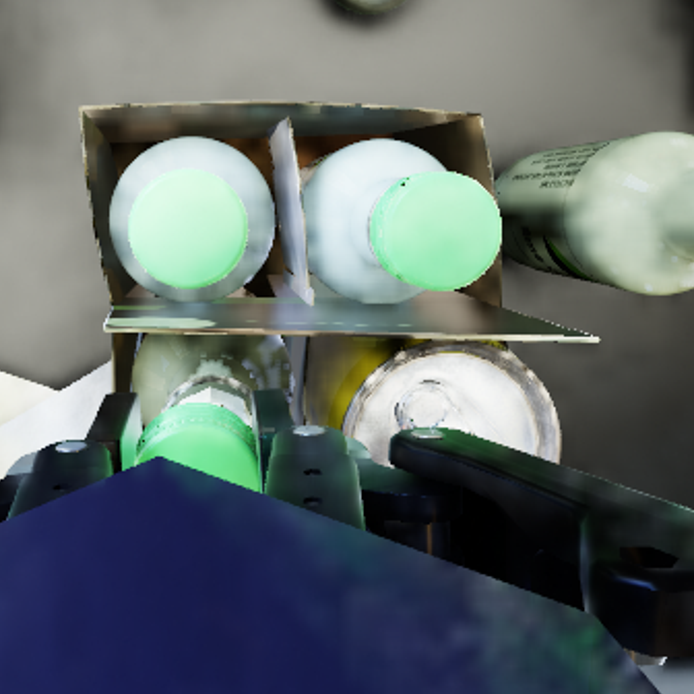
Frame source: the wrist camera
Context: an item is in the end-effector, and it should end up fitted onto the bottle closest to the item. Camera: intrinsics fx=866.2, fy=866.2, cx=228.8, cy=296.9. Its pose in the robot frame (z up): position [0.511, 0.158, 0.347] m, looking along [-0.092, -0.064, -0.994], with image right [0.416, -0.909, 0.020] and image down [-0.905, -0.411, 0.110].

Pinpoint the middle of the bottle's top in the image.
(212, 446)

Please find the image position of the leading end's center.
(198, 462)

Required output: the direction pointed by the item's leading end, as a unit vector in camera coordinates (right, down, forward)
[-0.03, -0.11, 0.99]

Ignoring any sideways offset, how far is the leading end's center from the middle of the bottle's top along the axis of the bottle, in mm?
13 mm

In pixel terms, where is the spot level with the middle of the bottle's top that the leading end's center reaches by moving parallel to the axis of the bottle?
(198, 445)

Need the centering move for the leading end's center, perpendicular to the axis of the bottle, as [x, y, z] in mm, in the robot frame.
[0.9, -2.9, 0.0]

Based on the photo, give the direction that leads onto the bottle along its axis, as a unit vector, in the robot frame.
[0.00, 0.00, -1.00]

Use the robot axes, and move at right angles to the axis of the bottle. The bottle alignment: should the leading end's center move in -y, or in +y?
-y

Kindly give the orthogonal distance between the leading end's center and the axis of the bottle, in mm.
3 mm
